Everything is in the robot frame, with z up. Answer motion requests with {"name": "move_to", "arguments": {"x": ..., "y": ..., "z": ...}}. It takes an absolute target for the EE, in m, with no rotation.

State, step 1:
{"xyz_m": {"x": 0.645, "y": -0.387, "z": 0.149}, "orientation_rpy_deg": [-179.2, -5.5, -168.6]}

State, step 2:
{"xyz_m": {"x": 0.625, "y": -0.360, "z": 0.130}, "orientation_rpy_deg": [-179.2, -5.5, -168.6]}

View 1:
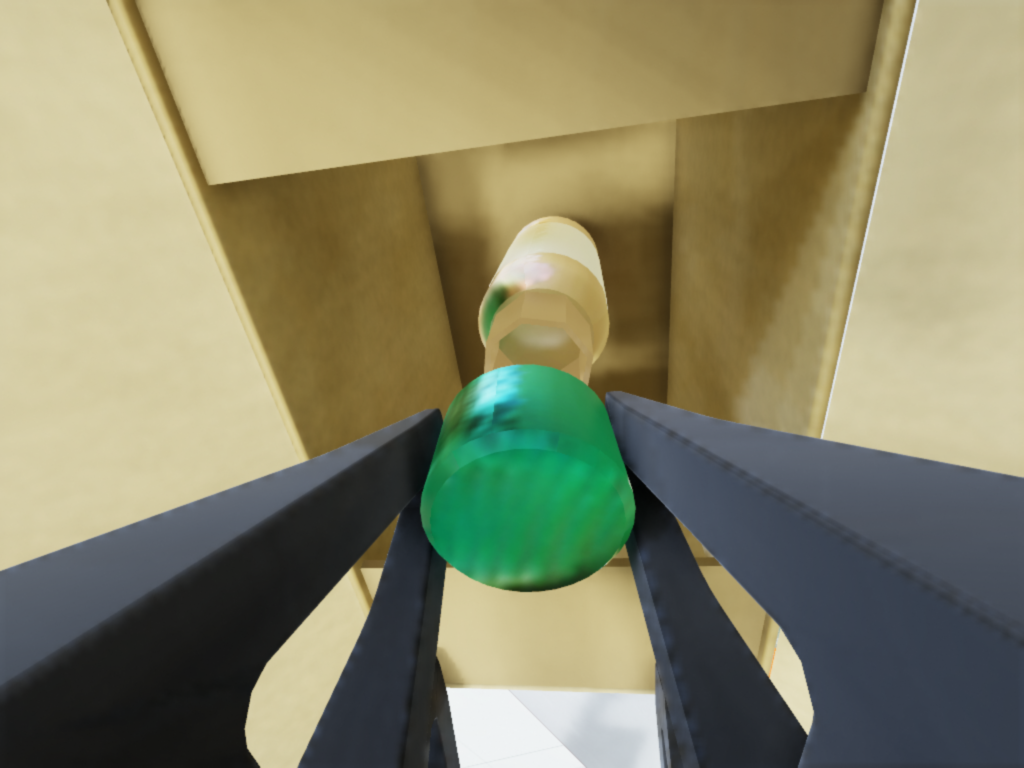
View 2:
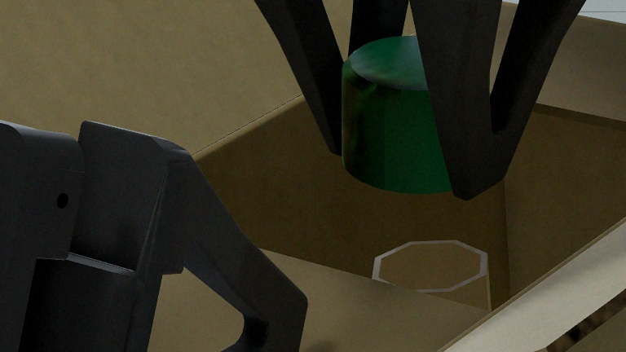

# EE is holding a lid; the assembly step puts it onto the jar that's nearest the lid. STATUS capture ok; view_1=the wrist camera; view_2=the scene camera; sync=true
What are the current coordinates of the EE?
{"x": 0.625, "y": -0.360, "z": 0.130}
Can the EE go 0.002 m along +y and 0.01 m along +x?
{"name": "move_to", "arguments": {"x": 0.635, "y": -0.358, "z": 0.130}}
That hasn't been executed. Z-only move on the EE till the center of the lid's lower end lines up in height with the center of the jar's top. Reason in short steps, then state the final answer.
Now at {"x": 0.625, "y": -0.360, "z": 0.130}
Move by {"x": 0.000, "y": 0.000, "z": -0.026}
x: 0.625 + 0.000 = 0.625
y: -0.360 + 0.000 = -0.360
z: 0.130 - 0.026 = 0.104
So: {"name": "move_to", "arguments": {"x": 0.625, "y": -0.360, "z": 0.104}}
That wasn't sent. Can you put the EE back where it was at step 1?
{"name": "move_to", "arguments": {"x": 0.645, "y": -0.387, "z": 0.149}}
